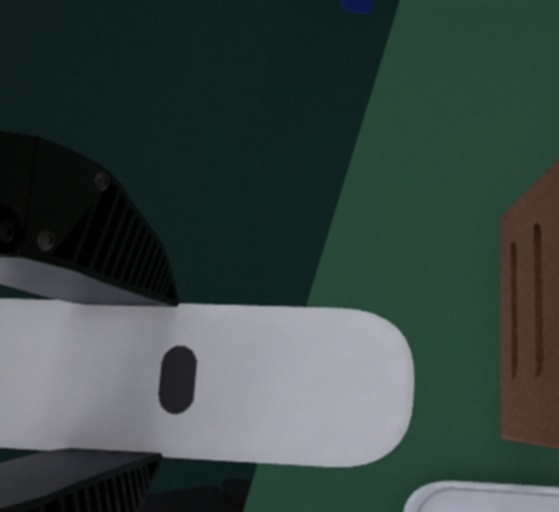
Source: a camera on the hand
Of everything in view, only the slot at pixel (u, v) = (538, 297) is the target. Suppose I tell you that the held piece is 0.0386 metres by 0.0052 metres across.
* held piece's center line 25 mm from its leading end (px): (312,385)
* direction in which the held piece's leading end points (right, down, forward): [0.99, 0.02, -0.13]
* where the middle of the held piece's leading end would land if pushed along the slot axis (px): (535,393)

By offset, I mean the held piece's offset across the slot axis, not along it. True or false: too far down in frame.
True
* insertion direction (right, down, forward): [0.99, 0.06, 0.13]

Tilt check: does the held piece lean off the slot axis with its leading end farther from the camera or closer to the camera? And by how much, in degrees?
15° closer

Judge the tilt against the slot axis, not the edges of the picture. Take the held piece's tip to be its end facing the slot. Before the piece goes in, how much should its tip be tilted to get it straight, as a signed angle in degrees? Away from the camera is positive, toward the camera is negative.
+15°

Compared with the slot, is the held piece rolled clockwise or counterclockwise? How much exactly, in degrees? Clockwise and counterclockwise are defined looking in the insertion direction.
3° clockwise
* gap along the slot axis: 30.9 mm

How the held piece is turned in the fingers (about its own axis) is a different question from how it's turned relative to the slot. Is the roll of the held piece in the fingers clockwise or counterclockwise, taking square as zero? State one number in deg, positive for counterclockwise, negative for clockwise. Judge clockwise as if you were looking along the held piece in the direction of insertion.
0
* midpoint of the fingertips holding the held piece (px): (125,376)

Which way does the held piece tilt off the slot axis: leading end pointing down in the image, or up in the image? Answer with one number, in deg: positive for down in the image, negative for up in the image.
0

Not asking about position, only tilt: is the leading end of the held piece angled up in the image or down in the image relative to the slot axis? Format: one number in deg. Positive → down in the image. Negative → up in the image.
0
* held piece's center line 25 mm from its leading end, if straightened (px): (309,386)
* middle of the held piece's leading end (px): (412,389)
